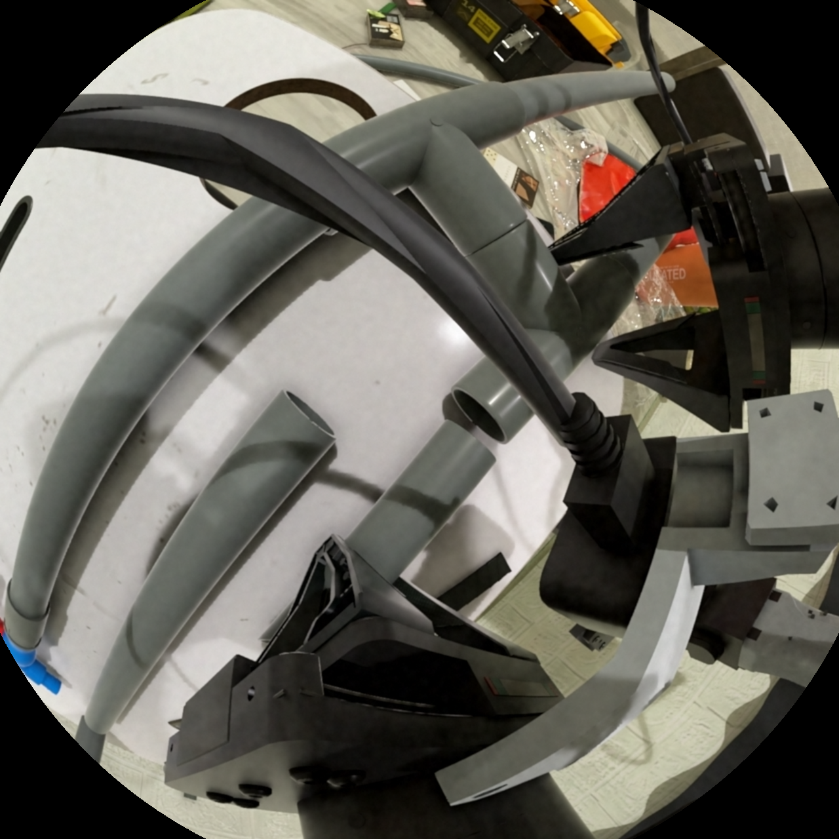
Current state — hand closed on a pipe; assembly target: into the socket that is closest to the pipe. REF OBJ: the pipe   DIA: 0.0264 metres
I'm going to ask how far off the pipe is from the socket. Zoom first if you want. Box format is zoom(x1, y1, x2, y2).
zoom(300, 350, 570, 620)
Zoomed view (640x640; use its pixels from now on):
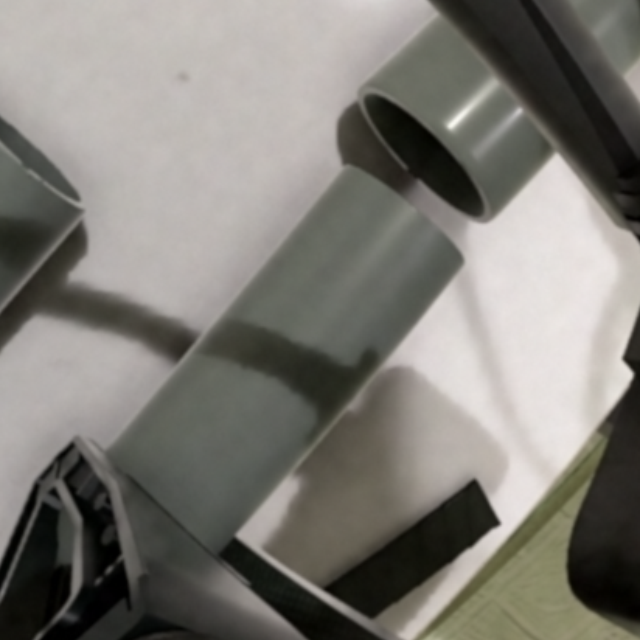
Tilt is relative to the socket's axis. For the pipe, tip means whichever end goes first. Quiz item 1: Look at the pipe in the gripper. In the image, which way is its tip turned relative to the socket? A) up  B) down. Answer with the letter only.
A
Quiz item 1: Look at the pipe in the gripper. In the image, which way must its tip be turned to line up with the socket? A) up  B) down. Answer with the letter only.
B
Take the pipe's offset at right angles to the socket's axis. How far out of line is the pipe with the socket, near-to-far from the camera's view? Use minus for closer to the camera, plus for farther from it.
+2 mm
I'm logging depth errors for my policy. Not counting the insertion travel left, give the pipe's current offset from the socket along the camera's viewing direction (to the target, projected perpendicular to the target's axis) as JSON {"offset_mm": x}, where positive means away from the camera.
{"offset_mm": 2}
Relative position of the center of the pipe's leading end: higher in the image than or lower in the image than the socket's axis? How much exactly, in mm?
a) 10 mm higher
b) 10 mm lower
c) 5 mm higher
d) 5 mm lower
d
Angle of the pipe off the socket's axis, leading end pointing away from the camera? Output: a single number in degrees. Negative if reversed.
-2
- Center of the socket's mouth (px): [423, 155]
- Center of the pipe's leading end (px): [404, 214]
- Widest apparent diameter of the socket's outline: 164 px
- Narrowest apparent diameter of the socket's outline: 41 px
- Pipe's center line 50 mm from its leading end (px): [214, 442]
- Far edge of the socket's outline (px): [411, 169]
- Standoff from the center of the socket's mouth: 9 mm
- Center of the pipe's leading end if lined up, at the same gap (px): [385, 192]
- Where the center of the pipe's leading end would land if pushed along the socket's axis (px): [441, 177]
